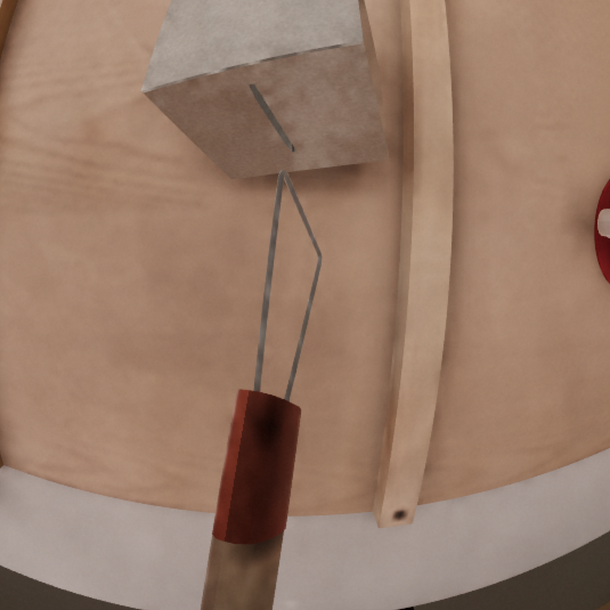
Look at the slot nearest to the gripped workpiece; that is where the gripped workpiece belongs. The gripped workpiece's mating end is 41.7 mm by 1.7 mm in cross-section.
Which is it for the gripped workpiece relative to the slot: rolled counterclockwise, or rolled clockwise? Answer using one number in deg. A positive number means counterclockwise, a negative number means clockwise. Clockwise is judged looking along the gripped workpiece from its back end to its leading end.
-1
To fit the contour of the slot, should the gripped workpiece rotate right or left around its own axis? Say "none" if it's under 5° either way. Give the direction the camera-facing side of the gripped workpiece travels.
none
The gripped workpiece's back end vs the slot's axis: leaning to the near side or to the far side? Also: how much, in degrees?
14° to the near side
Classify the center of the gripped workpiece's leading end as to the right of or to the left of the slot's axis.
Right
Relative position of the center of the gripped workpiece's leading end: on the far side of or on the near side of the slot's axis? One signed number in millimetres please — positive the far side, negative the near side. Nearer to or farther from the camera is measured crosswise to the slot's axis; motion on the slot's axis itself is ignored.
-12.0
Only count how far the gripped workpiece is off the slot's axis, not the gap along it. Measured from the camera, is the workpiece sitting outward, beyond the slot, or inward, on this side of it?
Inward
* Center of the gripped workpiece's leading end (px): (304, 216)
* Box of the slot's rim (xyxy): [250, 84, 294, 151]
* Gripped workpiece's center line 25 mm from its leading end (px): (290, 303)
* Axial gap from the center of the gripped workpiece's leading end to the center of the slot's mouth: 37.9 mm
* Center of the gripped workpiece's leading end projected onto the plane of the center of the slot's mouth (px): (306, 102)
